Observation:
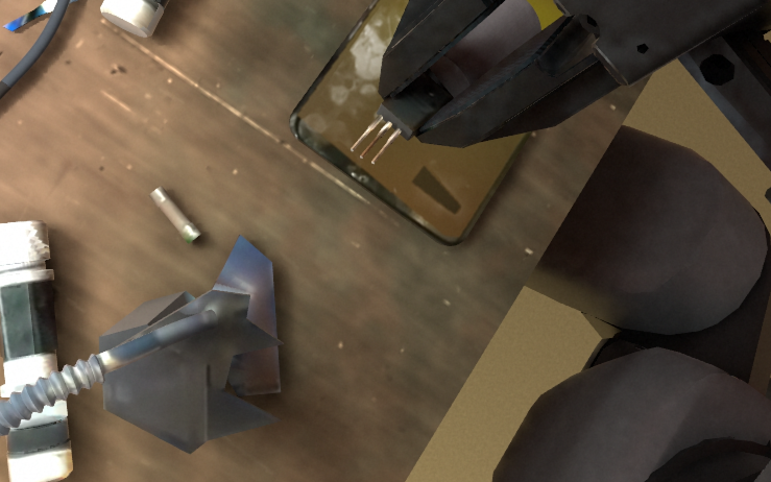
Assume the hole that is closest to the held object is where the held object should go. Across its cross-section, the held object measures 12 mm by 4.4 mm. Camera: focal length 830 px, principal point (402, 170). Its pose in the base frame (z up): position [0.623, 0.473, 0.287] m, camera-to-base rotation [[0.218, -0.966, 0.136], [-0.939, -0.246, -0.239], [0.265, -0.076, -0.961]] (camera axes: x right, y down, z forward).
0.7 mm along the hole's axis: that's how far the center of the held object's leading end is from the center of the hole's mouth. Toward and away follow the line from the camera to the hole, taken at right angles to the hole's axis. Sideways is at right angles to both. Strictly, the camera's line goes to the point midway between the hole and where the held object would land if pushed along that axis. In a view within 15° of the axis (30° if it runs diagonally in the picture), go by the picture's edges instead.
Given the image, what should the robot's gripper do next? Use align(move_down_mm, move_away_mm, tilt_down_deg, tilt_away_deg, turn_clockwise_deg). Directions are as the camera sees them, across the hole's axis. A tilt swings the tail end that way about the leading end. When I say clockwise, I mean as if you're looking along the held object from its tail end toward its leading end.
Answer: align(0.2, -0.2, 0, 0, 15)
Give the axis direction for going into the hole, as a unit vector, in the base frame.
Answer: [0.76, -0.54, -0.36]
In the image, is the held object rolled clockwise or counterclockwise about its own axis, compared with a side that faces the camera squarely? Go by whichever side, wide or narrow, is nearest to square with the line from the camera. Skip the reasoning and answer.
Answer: counterclockwise
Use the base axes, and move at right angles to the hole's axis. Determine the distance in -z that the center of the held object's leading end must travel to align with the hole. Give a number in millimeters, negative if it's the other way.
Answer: 0
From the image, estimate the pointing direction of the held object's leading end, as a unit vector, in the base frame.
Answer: [0.76, -0.55, -0.35]
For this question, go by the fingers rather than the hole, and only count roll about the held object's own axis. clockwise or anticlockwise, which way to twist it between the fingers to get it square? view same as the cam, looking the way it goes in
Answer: clockwise
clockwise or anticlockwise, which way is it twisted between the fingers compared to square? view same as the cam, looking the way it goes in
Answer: anticlockwise
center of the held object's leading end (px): (434, 88)
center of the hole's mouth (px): (437, 87)
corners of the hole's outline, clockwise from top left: (416, 73), (427, 65), (458, 102), (447, 109)
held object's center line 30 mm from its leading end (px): (365, 153)
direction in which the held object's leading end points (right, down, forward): [0.58, -0.57, 0.57]
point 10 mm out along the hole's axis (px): (415, 108)
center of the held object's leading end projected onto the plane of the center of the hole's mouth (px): (436, 87)
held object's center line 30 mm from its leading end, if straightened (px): (365, 153)
